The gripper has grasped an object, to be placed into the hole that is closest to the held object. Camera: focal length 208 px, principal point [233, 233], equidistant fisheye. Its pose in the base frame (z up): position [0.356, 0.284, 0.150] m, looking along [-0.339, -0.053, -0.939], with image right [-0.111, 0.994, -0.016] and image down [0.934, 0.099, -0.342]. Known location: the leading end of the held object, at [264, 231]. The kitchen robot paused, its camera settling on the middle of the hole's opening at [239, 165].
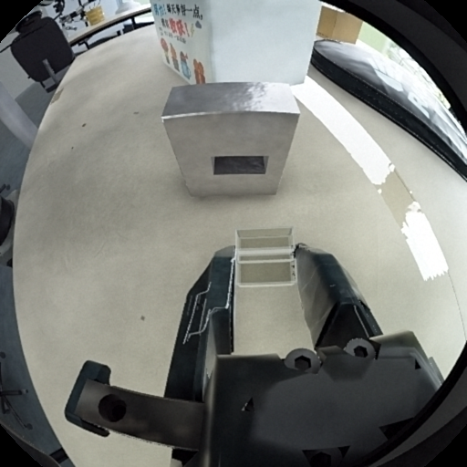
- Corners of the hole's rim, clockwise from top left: [210, 156], [269, 155], [265, 174], [213, 175]
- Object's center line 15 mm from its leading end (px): [265, 260]
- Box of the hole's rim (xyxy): [210, 155, 269, 175]
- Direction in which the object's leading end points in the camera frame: [0.00, -0.95, 0.32]
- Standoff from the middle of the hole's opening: 35.2 mm
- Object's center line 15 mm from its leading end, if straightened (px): [266, 260]
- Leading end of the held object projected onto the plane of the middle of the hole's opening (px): [259, 176]

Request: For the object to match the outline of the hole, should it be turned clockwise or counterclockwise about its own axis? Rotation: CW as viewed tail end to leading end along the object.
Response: Clockwise

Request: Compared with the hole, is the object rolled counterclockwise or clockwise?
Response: Counterclockwise

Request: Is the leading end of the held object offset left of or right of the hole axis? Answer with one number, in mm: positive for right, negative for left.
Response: 11.0

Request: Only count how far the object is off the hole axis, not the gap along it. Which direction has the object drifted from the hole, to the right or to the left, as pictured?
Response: It has drifted to the right.

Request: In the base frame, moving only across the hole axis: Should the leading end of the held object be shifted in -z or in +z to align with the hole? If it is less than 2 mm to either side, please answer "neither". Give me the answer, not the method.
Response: +z

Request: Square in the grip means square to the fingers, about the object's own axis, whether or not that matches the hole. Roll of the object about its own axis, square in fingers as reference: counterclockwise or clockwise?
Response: Counterclockwise

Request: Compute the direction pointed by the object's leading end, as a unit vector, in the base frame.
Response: [-0.99, -0.11, 0.02]

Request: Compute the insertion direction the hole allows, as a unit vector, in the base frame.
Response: [-0.99, -0.12, 0.00]

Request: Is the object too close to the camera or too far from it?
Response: Too far

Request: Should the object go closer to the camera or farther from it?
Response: Closer
